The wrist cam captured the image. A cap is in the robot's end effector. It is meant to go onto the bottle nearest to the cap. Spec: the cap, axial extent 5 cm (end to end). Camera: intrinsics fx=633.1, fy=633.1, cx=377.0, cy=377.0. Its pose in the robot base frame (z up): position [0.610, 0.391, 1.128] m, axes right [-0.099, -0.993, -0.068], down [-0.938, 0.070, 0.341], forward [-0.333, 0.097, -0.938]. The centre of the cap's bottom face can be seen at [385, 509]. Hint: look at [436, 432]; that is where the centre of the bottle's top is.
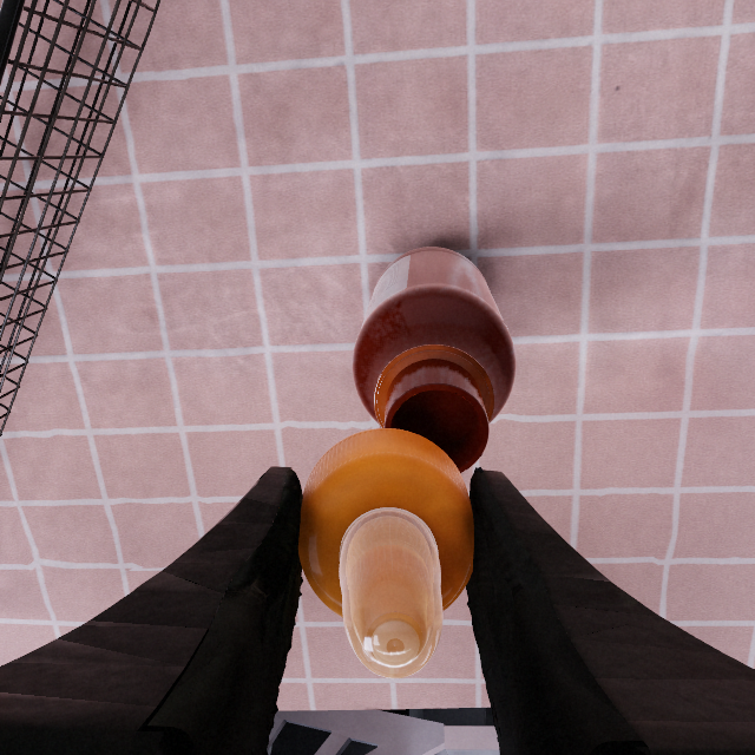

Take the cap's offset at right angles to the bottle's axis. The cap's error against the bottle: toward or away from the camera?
Away
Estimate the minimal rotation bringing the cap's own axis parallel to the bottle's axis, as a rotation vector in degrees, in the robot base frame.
[-5, -13, 0]
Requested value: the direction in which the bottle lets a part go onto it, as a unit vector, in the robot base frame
[0.00, 0.00, -1.00]
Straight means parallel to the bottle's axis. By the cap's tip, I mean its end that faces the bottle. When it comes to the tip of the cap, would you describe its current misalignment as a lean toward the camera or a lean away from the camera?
Away
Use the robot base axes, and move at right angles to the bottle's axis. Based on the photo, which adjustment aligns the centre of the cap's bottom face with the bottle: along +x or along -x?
+x
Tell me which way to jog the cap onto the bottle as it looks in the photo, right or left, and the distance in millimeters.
Right, 10.3 millimeters
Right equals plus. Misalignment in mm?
-10.3 mm
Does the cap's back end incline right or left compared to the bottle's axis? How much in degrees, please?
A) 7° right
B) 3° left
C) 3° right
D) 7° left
C
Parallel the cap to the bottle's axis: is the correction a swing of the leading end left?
No
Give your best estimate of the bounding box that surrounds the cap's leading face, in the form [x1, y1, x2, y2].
[302, 427, 468, 588]
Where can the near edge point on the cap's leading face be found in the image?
[386, 427]
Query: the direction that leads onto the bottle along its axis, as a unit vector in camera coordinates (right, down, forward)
[0.07, -0.34, 0.94]
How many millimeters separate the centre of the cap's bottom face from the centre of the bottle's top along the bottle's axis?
29.6 mm
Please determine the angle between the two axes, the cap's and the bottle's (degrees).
14
